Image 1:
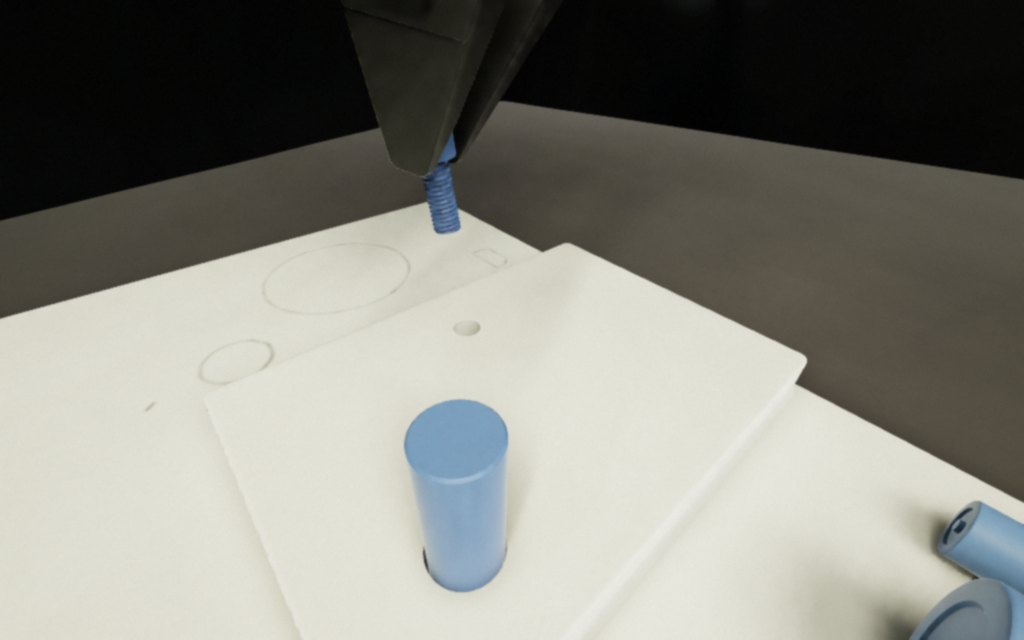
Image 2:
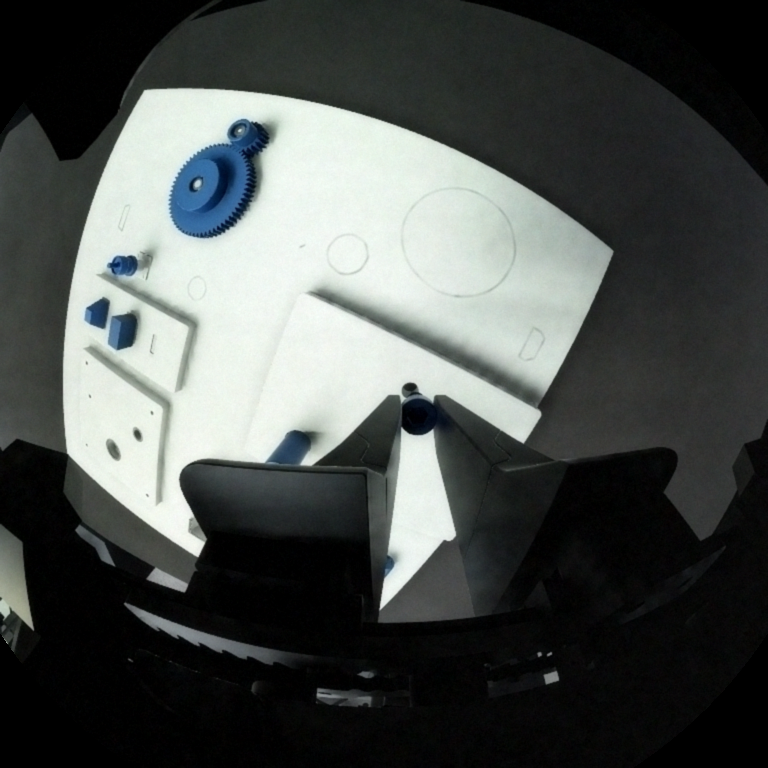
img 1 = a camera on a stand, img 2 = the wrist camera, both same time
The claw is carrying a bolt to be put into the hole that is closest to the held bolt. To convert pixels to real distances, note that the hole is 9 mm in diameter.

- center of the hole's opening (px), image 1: (466, 327)
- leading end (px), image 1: (447, 228)
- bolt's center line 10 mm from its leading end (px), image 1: (440, 195)
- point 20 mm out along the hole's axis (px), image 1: (464, 276)
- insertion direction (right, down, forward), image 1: [-0.02, 0.80, 0.60]
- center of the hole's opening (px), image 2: (410, 390)
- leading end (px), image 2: (415, 401)
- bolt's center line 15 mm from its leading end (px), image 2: (416, 409)
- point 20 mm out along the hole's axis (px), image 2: (410, 403)
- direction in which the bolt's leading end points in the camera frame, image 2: [0.07, -0.13, 0.99]
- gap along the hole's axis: 34.2 mm
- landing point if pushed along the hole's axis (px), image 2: (413, 380)
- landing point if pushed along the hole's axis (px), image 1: (454, 320)

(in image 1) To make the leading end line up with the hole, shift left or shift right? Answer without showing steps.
right

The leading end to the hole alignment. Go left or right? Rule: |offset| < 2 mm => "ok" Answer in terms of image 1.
right

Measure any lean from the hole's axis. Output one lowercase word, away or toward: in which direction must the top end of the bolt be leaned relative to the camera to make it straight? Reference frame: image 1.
toward

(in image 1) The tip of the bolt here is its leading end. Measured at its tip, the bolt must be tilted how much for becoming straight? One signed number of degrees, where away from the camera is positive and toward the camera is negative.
+4°

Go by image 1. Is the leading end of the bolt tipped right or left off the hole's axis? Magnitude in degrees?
right, 7°

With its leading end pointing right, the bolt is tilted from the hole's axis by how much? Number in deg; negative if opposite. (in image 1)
7

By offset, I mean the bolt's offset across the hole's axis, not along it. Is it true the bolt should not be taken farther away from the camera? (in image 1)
Yes

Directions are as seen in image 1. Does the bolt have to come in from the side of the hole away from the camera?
Yes

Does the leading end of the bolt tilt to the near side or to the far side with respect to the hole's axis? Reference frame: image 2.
far side

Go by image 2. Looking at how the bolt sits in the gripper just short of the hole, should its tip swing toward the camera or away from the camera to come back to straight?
Its tip should swing 8° toward the camera.
